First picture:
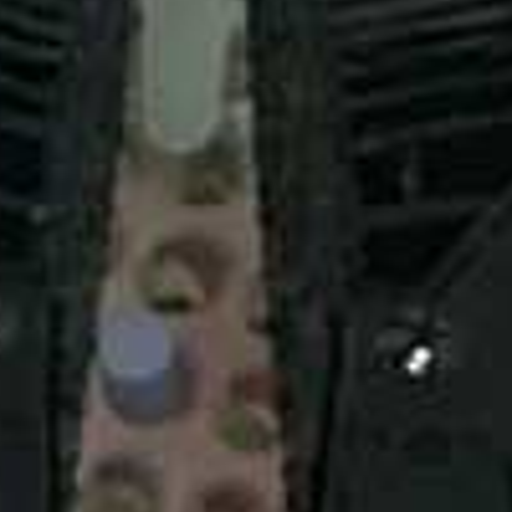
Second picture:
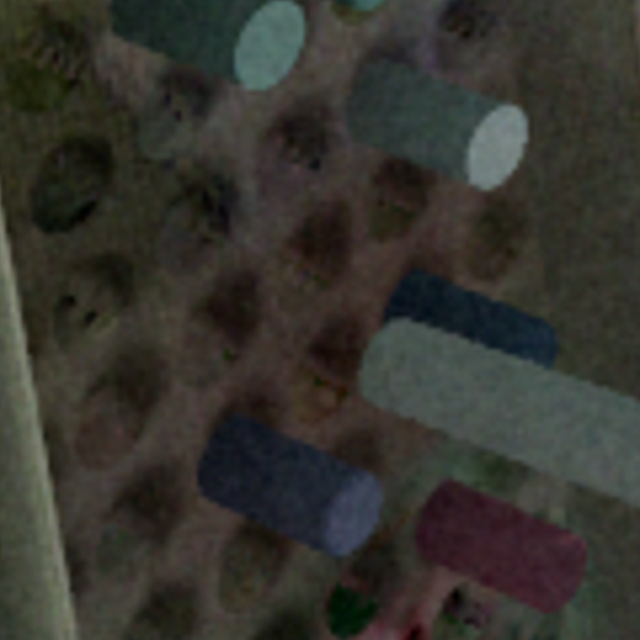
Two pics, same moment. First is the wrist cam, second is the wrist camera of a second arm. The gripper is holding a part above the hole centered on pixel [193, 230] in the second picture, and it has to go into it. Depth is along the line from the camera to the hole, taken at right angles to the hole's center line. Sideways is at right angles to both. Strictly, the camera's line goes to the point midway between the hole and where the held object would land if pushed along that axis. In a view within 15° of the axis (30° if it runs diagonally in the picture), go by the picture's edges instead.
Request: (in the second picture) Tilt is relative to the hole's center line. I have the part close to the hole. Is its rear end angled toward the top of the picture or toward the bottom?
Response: Top

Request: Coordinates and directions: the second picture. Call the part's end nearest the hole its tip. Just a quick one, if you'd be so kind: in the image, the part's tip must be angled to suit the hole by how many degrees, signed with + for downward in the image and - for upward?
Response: -2°

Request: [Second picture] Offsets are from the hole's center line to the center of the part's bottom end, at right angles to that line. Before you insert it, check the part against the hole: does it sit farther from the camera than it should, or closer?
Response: Farther

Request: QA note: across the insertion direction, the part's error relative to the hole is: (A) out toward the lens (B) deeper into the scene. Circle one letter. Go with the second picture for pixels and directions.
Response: B

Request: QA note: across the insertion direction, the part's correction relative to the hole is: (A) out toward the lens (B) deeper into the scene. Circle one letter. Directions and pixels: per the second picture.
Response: A

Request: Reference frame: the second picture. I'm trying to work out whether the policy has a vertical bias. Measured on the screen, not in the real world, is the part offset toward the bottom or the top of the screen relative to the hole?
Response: Bottom

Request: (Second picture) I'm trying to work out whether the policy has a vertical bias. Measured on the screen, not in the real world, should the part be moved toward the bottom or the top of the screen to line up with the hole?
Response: Top

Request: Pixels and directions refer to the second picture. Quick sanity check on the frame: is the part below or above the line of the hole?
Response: Below
